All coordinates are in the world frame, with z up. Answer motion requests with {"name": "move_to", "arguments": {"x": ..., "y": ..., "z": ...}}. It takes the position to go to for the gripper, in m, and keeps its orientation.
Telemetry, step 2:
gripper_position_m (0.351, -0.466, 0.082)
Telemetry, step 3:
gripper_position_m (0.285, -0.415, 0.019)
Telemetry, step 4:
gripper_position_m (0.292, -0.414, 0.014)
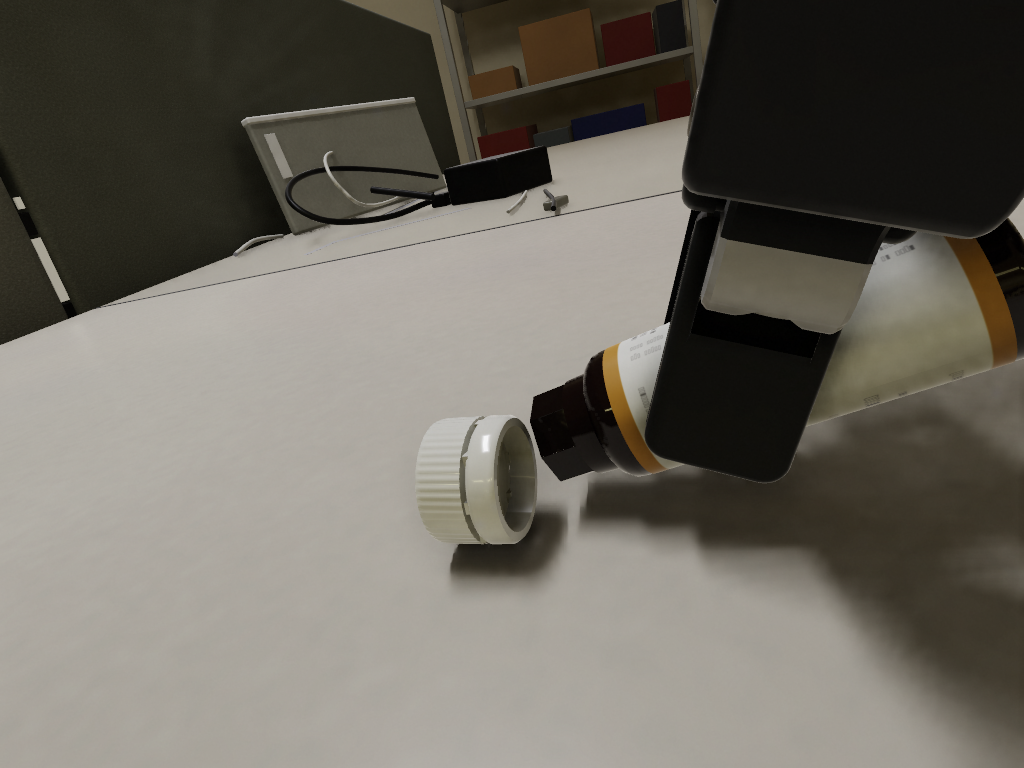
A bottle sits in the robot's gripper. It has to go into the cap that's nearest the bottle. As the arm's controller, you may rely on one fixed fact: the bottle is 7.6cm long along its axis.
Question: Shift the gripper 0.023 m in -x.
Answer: {"name": "move_to", "arguments": {"x": 0.269, "y": -0.414, "z": 0.014}}
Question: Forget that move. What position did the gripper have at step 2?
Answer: (0.351, -0.466, 0.082)
